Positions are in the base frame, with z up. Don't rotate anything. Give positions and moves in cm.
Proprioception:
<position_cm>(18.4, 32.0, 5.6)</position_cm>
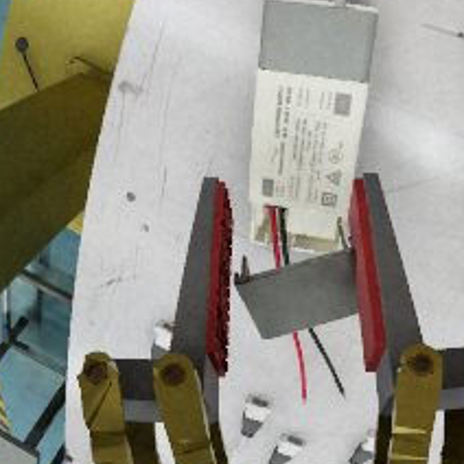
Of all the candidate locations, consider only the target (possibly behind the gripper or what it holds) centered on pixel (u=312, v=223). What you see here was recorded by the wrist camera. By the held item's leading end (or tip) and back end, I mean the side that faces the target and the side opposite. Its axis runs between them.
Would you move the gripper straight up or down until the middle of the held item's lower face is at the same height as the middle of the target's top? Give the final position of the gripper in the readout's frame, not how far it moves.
(18.4, 32.0, 2.5)
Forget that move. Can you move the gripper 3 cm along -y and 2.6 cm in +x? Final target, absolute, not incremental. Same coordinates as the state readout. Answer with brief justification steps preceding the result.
Now at (18.4, 32.0, 5.6)
Move by (2.6, -3.0, 0.0)
x: 18.4 + 2.6 = 21.0
y: 32.0 - 3.0 = 29.0
z: 5.6 + 0.0 = 5.6
Answer: (21.0, 29.0, 5.6)
